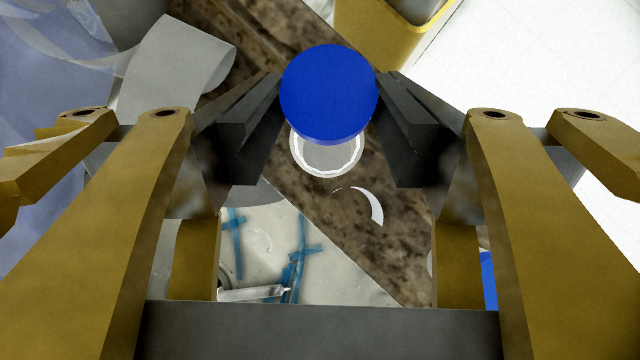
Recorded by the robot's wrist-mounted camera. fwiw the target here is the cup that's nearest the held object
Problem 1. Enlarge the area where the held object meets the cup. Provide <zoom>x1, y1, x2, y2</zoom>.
<zoom>220, 0, 420, 200</zoom>
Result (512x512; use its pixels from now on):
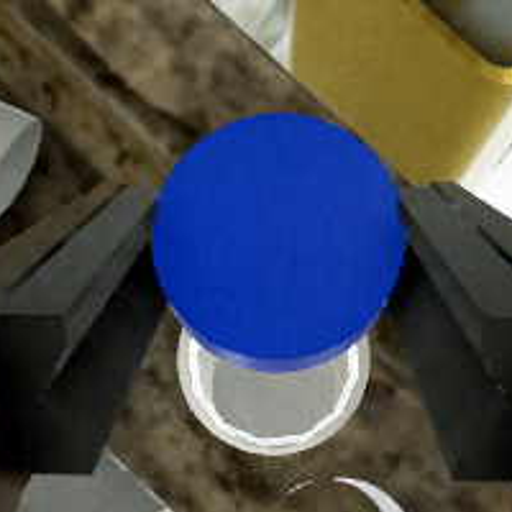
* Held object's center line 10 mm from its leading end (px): (277, 233)
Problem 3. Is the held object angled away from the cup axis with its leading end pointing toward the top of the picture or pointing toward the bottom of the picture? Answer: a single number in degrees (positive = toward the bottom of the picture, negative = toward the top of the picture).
4
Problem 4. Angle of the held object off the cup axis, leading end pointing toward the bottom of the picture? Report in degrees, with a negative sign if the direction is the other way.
4
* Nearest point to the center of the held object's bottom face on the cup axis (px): (274, 340)
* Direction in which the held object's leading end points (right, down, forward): [0.03, 0.08, 1.00]
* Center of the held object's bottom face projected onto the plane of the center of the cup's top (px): (276, 289)
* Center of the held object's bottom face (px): (277, 256)
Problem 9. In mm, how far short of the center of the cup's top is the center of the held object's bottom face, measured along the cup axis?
Can't tell exactly when looking along the axis: about 16 to 31 mm. A look from the side would help.
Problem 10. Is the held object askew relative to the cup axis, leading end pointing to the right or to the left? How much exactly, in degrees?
Right, 1 degree
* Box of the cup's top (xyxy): [189, 276, 357, 444]
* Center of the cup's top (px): (273, 360)
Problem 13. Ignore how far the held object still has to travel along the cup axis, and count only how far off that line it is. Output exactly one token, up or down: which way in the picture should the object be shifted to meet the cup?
down
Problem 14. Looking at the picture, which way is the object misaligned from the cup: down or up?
Up
